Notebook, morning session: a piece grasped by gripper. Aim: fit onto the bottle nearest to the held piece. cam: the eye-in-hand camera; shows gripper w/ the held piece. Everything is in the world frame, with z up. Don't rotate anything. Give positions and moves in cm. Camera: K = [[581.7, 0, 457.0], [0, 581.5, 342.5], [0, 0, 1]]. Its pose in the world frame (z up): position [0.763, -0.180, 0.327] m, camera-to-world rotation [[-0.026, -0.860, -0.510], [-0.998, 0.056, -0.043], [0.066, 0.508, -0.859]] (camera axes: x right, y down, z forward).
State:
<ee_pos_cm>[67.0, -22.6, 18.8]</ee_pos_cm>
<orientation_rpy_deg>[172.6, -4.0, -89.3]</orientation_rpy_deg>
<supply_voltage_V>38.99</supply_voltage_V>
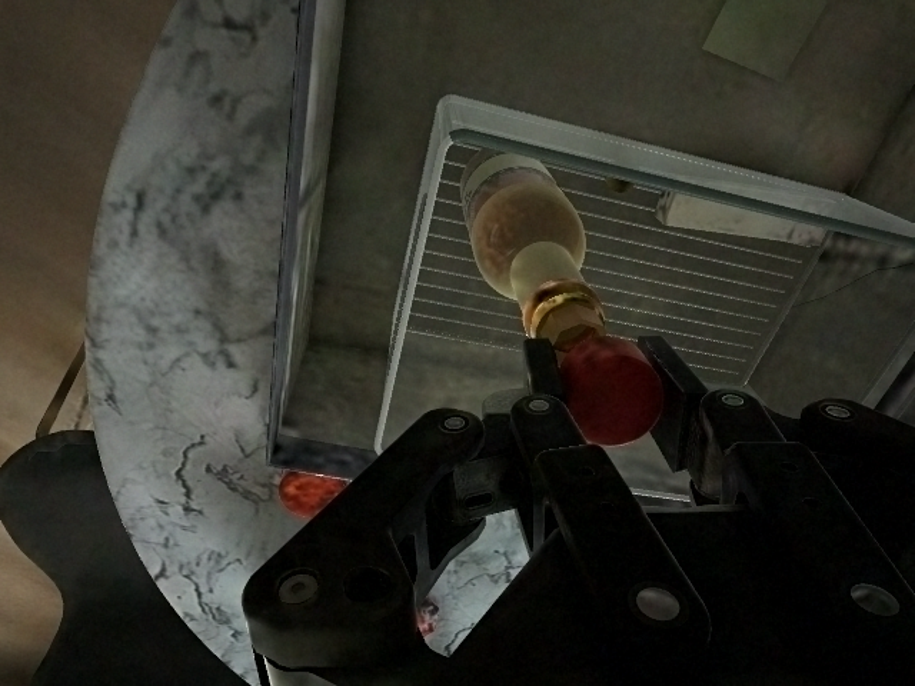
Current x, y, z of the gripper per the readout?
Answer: [67.0, -22.6, 18.8]

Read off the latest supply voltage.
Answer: 38.99 V
